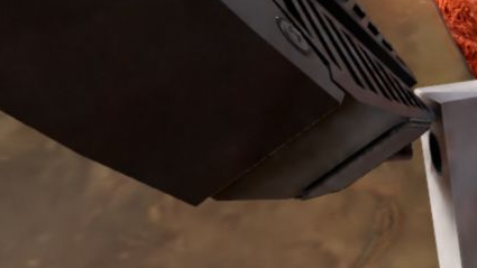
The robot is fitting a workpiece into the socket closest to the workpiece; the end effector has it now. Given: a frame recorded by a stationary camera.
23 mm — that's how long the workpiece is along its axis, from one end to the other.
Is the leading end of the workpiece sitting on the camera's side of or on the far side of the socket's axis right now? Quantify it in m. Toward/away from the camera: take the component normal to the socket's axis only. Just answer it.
0.008 m to the far side
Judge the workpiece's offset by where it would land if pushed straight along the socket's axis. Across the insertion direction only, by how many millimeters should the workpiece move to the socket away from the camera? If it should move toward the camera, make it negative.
-8 mm
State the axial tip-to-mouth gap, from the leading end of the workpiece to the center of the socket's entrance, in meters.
0.004
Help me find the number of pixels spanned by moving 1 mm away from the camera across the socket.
1.0
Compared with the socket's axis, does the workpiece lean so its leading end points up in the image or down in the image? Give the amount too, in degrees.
5.4 deg down
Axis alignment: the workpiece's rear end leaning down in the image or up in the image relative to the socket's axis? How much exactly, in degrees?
5.4 deg up
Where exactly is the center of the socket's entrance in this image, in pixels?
[435, 152]
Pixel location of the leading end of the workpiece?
[410, 149]
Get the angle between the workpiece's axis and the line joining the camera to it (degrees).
72.9
